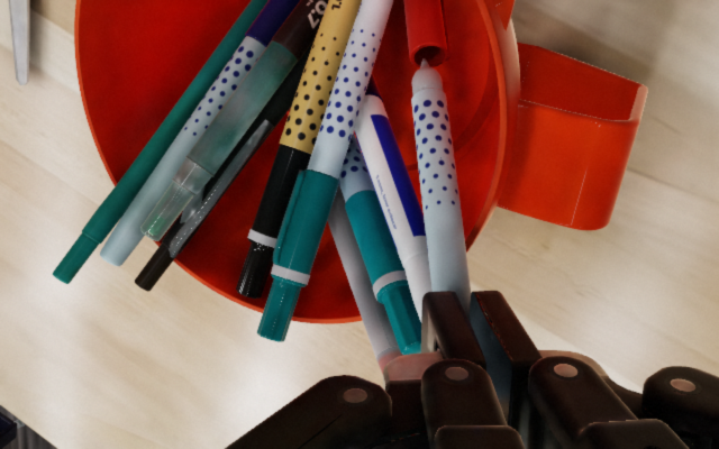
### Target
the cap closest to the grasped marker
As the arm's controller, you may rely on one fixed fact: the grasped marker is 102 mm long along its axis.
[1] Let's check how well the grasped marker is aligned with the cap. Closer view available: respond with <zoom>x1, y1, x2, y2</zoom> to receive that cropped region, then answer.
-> <zoom>350, 0, 500, 150</zoom>
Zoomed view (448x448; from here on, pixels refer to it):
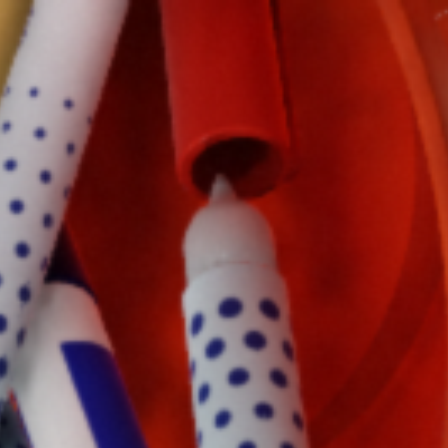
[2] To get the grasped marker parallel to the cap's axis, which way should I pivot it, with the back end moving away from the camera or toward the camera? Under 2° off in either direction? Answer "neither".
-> neither
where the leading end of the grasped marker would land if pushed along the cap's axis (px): (219, 169)
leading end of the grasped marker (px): (220, 176)
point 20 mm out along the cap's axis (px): (256, 328)
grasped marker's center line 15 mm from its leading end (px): (234, 295)
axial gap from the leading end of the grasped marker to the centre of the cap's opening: 1 mm
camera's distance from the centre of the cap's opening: 21.8 cm
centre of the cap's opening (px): (237, 168)
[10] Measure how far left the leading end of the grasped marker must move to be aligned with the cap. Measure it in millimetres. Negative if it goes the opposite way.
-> -2
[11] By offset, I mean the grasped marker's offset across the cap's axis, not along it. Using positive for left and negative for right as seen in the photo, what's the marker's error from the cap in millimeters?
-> +2 mm
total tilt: 0.3°
